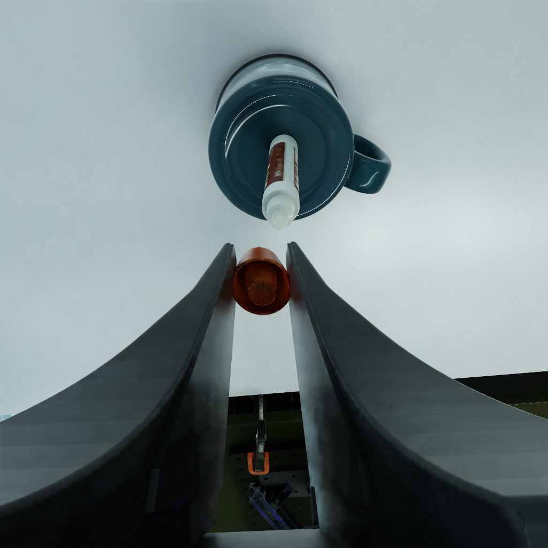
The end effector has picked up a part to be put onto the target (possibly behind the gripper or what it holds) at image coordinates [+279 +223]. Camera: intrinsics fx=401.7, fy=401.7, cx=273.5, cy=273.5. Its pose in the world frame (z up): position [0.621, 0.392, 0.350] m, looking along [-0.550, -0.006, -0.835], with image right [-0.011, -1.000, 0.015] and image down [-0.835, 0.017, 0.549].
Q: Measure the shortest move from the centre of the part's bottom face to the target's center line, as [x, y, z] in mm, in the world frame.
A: [1.7, -7.8, 0.0]
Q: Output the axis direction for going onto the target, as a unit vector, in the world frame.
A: [0.00, 0.00, -1.00]
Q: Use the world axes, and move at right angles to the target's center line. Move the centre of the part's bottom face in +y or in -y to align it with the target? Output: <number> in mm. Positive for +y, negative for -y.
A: -7.8
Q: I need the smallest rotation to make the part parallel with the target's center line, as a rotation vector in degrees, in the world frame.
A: [1, -14, 0]
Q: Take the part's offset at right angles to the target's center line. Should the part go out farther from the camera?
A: No
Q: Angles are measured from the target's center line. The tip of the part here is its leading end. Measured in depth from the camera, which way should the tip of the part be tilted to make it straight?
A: Toward the camera
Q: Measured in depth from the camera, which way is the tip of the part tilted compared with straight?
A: Away from the camera
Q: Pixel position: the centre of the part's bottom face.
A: (260, 266)
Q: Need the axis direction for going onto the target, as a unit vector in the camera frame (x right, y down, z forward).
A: [-0.01, -0.55, 0.84]
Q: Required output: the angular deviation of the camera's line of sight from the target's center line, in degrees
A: 26 degrees
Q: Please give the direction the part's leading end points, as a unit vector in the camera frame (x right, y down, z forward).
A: [0.01, -0.33, 0.94]
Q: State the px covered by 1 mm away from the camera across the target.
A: 2.2
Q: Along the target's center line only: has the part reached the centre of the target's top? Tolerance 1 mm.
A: No
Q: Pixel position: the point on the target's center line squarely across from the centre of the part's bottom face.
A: (282, 262)
